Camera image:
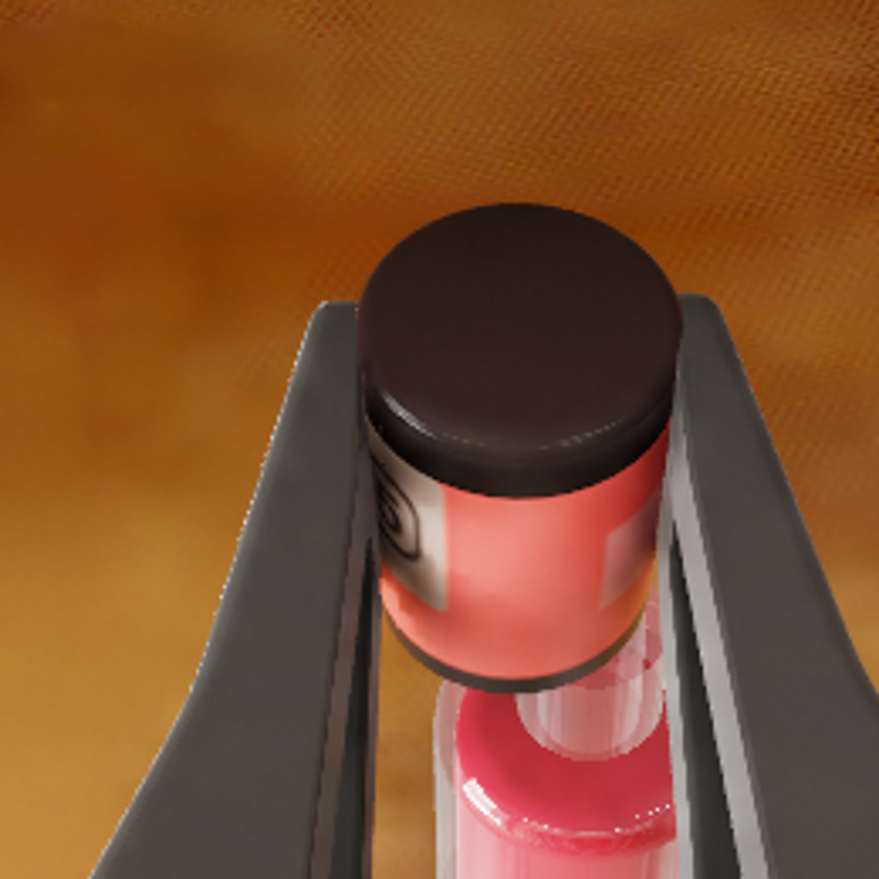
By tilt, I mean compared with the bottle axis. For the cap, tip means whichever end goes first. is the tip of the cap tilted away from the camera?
yes
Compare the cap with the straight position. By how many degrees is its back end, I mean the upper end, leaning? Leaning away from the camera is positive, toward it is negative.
-4°
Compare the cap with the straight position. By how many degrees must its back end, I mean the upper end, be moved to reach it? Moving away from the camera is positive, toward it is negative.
+4°
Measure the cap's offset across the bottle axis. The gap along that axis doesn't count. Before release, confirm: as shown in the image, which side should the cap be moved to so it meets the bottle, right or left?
Right
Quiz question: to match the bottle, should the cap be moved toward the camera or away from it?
Away from it
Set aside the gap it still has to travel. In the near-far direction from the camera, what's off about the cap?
It's too near the camera.
